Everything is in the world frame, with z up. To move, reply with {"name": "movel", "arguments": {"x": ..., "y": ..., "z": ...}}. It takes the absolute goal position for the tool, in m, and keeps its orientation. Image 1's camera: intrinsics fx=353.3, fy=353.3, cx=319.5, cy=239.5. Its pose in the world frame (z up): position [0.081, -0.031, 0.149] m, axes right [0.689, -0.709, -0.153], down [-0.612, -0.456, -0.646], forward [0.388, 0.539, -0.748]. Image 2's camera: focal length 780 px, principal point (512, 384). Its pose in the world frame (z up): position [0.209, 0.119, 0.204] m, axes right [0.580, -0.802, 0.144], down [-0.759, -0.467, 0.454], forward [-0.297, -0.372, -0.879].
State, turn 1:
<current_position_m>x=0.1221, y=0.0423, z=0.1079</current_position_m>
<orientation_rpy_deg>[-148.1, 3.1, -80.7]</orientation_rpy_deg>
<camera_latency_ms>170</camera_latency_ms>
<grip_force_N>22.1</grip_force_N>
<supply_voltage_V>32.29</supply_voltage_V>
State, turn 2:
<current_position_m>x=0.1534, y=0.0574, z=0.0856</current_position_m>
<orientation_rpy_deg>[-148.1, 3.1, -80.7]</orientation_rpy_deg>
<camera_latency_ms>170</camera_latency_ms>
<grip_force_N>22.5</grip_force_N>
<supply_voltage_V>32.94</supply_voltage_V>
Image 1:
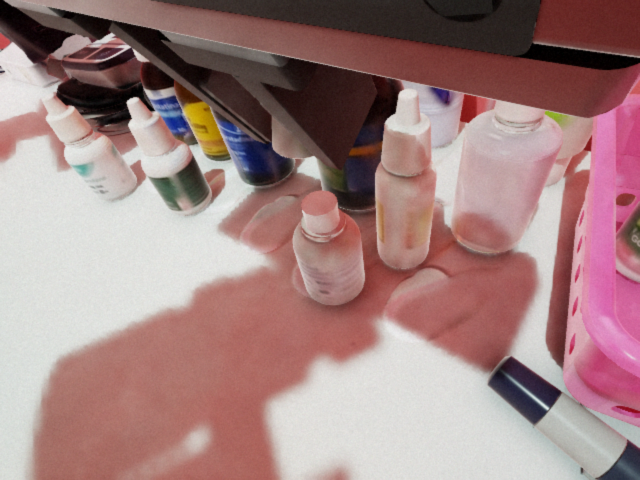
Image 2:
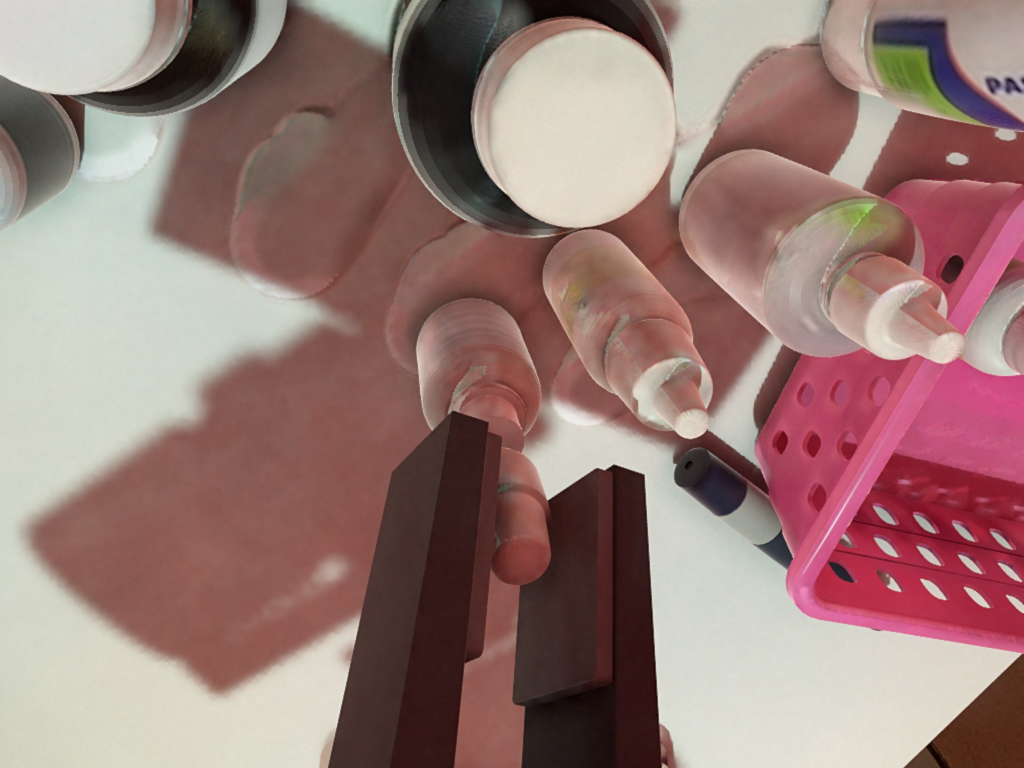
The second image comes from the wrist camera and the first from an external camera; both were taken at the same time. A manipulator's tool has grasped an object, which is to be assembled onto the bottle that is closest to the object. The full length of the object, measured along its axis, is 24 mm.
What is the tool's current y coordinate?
0.0574 m
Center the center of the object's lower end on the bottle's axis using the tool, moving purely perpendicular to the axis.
{"name": "movel", "arguments": {"x": 0.1519, "y": 0.0522, "z": 0.0856}}
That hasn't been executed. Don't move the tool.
{"name": "movel", "arguments": {"x": 0.1534, "y": 0.0574, "z": 0.0856}}
